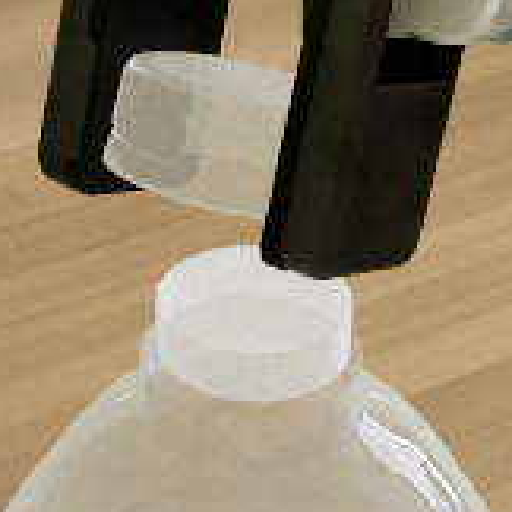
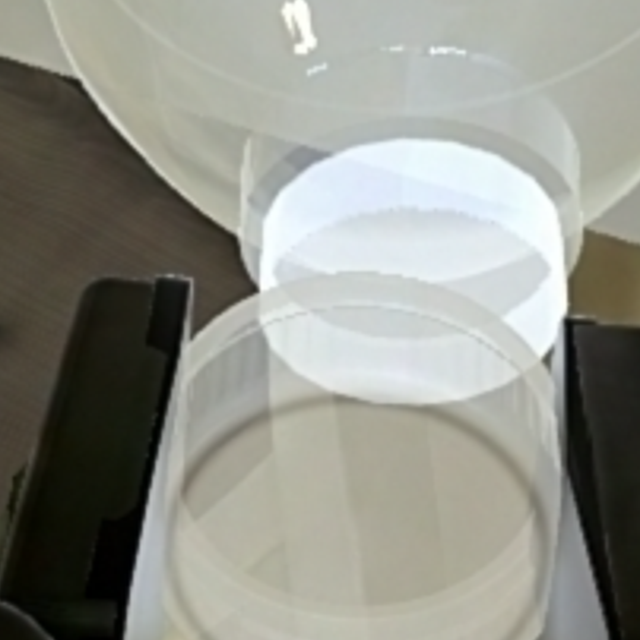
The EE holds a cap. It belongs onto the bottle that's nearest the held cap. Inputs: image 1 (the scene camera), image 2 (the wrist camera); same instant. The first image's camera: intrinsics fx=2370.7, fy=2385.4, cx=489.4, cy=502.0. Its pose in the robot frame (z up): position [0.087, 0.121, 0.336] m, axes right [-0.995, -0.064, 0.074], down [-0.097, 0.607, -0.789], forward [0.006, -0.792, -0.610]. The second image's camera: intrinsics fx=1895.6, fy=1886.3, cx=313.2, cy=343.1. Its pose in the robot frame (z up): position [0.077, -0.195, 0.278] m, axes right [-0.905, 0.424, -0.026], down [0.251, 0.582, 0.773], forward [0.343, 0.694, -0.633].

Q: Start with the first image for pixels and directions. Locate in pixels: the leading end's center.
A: (230, 185)
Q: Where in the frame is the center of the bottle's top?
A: (254, 297)
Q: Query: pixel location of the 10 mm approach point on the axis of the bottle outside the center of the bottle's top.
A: (255, 219)
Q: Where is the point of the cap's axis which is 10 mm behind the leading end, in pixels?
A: (248, 95)
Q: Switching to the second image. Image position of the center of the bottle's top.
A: (411, 313)
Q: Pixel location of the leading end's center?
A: (359, 454)
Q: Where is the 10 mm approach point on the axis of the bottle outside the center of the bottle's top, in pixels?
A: (412, 426)
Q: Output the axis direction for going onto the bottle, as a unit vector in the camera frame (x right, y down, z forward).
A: [0.03, -0.77, 0.63]
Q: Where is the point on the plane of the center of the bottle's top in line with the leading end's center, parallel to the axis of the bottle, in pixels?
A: (360, 308)
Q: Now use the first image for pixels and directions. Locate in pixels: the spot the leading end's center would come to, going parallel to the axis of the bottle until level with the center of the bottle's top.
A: (229, 285)
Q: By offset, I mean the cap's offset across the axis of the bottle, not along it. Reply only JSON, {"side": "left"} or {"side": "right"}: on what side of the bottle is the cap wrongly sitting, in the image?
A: {"side": "left"}
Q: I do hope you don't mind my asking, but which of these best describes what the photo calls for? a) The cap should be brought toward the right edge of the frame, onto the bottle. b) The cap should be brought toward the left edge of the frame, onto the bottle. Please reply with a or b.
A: a
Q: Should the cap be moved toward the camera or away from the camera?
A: toward the camera
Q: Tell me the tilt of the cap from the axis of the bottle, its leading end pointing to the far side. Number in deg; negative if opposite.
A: -18
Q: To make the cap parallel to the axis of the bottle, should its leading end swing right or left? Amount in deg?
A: Right, 11 degrees
